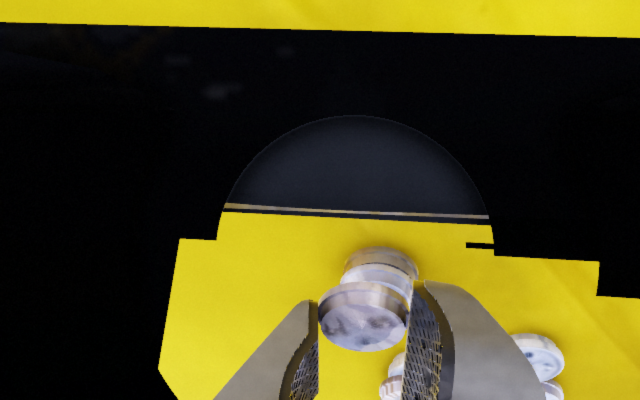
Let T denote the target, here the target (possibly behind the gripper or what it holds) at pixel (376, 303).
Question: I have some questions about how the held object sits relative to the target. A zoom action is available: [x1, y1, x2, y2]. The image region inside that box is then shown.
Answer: [220, 130, 470, 380]
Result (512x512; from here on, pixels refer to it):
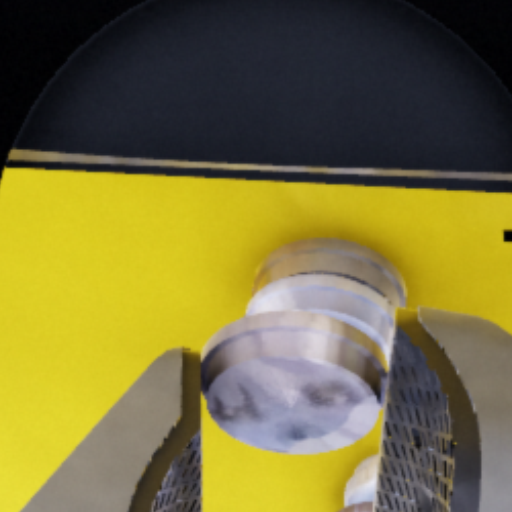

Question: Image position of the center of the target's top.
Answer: x=319, y=355

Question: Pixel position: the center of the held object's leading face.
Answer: x=293, y=367

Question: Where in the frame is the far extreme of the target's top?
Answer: x=315, y=397

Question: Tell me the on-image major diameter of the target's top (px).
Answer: 144 px

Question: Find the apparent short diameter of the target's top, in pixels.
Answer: 88 px

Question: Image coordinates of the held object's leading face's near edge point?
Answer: x=298, y=307

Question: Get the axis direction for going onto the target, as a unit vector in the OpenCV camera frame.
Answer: [0.15, -0.66, 0.74]

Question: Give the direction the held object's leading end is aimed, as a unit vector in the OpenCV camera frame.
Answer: [0.10, -0.67, 0.73]

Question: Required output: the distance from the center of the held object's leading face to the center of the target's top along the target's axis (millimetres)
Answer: 18 mm

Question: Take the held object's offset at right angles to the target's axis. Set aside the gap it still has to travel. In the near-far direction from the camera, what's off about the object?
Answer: It's too near the camera.

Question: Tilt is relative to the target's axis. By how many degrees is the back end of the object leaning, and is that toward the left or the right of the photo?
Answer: 3°, toward the right.

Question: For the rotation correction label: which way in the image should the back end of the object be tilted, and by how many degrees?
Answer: Left, 3°

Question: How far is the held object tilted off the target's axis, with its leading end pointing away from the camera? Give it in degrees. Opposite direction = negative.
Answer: -1
